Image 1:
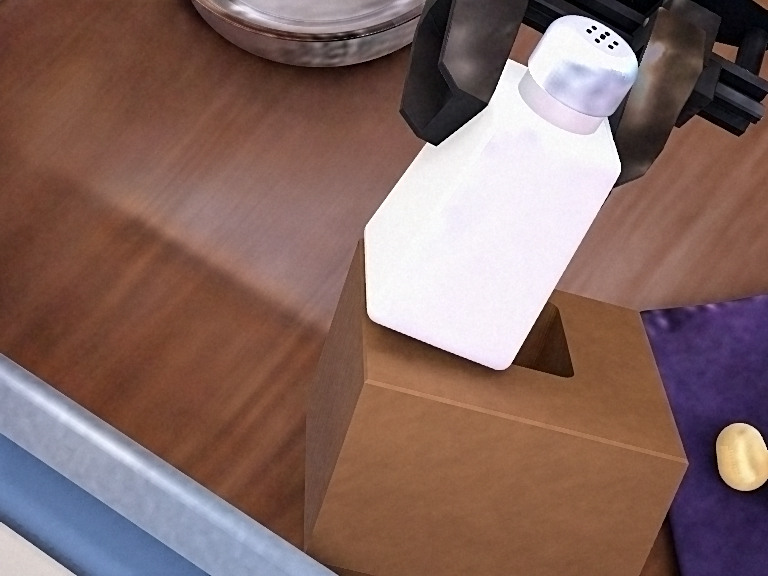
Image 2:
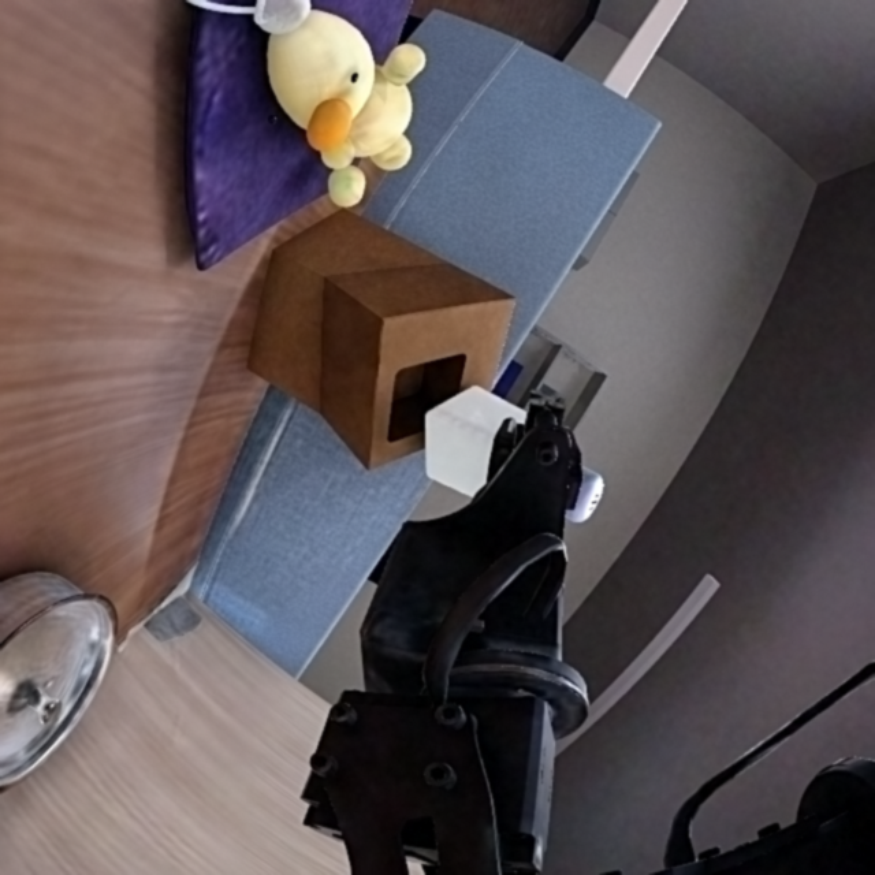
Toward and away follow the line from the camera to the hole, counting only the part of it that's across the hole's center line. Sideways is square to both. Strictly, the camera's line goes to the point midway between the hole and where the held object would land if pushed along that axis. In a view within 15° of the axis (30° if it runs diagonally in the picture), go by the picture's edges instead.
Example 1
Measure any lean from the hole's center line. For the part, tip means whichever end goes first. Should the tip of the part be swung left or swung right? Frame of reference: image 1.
It should be swung right.
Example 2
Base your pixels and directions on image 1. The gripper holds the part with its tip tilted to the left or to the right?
The tip is tilted to the left.
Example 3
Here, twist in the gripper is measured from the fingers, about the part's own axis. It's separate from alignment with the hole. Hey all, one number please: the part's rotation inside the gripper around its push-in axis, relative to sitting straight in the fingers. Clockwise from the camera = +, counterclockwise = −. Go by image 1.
-7°
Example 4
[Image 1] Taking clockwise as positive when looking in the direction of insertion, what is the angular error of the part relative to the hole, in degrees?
-4°
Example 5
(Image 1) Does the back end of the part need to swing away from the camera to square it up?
Yes
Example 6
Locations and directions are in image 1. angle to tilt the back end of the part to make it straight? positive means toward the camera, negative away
-6°
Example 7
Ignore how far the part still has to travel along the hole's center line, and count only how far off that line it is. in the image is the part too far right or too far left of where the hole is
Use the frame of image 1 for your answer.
too far left
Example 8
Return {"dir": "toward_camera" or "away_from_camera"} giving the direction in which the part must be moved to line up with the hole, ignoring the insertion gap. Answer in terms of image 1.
{"dir": "away_from_camera"}
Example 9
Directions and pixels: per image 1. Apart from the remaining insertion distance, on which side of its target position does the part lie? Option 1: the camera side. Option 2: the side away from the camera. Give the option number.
1
